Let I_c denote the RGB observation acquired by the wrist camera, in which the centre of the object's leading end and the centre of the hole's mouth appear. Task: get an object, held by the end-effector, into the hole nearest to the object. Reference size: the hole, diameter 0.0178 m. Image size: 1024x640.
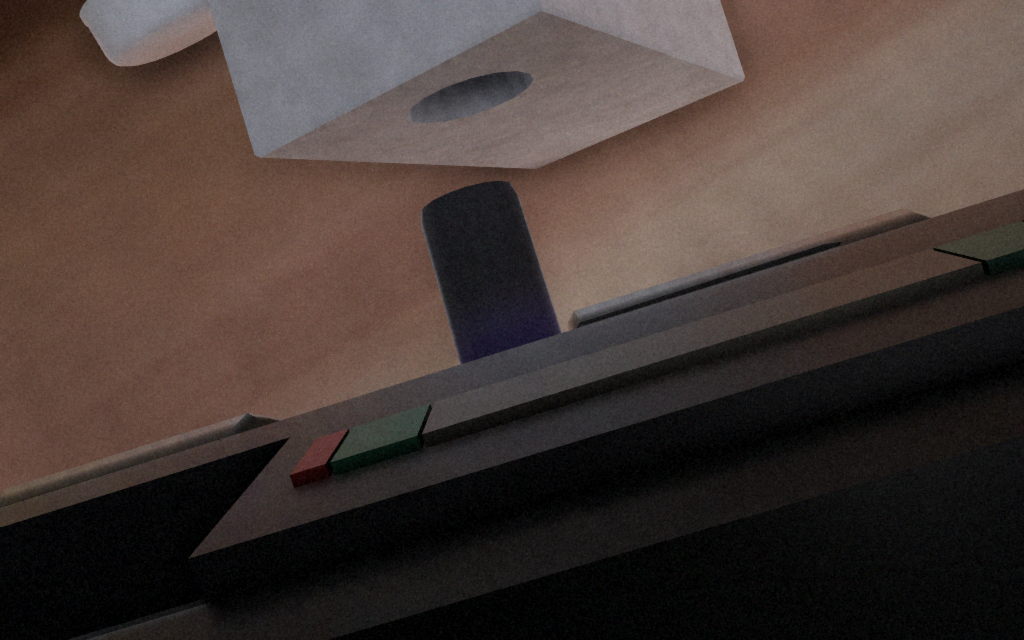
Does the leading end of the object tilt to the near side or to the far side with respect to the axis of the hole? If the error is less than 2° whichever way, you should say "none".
Far side
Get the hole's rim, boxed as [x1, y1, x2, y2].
[407, 71, 533, 123]
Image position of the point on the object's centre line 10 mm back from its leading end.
x=488, y=268
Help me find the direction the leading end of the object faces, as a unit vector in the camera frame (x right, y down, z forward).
[-0.30, -0.95, 0.12]
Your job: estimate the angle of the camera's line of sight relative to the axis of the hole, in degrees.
75°
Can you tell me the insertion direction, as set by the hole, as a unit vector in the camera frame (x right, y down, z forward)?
[-0.30, -0.95, 0.04]
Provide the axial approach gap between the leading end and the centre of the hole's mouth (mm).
13.3 mm
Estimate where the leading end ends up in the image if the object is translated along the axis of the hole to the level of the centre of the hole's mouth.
x=438, y=108
